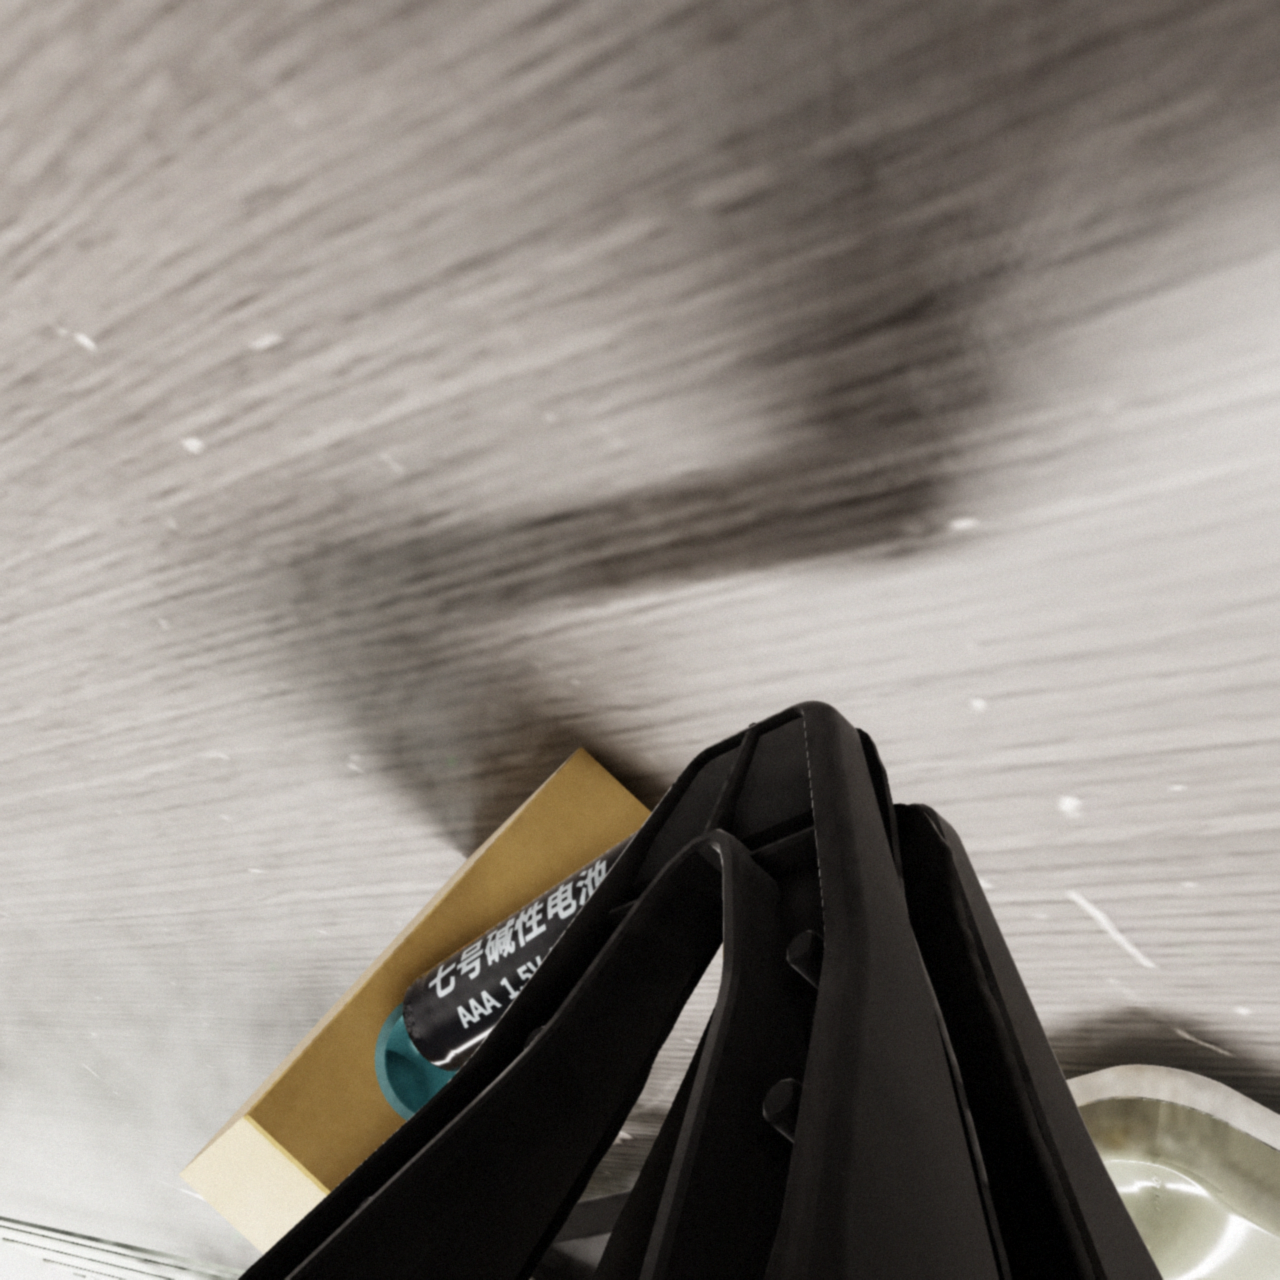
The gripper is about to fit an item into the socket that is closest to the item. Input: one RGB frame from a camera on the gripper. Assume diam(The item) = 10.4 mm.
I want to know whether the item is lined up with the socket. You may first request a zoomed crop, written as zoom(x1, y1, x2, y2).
zoom(290, 890, 610, 1210)
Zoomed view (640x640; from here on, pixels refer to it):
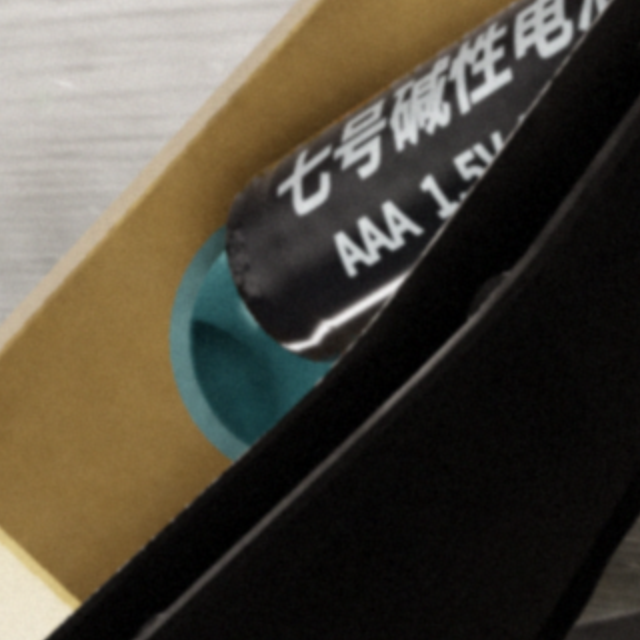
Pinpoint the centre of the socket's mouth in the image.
(307, 338)
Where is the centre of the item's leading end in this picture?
(296, 271)
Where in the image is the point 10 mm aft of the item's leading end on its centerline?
(428, 187)
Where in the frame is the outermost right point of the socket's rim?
(421, 347)
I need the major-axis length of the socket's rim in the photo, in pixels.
246 px
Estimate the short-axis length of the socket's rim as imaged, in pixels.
230 px
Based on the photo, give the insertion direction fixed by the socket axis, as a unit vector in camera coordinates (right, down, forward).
[-0.40, 0.42, 0.82]
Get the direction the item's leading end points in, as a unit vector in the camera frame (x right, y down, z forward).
[-0.71, 0.53, 0.46]
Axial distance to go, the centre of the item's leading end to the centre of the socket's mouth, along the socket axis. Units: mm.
3.1 mm
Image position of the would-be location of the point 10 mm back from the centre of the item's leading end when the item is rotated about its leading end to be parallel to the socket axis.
(356, 227)
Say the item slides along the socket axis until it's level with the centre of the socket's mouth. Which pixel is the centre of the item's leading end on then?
(279, 283)
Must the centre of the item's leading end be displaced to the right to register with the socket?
Yes
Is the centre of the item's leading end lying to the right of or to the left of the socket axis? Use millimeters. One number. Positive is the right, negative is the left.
-1.6
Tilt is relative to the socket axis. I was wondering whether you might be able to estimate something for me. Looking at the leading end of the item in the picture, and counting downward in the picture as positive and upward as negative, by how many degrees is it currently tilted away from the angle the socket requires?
+15°
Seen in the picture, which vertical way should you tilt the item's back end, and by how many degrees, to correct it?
Down, 15°
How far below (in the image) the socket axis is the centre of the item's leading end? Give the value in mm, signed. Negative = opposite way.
-2.6
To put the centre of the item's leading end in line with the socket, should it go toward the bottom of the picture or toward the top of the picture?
Down
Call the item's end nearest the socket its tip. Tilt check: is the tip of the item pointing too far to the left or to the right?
left
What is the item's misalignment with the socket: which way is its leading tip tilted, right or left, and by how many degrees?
Left, 23 degrees
